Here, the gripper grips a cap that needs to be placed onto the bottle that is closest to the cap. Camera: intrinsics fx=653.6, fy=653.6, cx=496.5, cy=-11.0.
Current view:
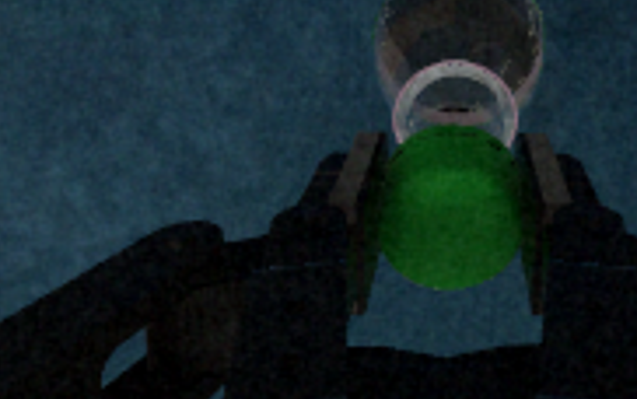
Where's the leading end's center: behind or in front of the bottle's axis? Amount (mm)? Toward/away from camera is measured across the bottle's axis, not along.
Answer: Behind, 2.4 mm

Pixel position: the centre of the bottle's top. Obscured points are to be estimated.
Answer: [453, 149]

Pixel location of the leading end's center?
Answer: [452, 184]

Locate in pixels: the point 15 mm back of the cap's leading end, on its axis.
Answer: [450, 227]

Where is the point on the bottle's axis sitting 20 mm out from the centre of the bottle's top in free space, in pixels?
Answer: [451, 192]

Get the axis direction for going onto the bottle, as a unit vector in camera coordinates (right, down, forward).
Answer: [-0.04, -0.22, 0.97]

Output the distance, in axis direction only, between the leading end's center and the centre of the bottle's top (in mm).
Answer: 12.3 mm

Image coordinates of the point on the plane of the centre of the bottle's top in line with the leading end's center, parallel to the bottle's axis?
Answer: [453, 158]
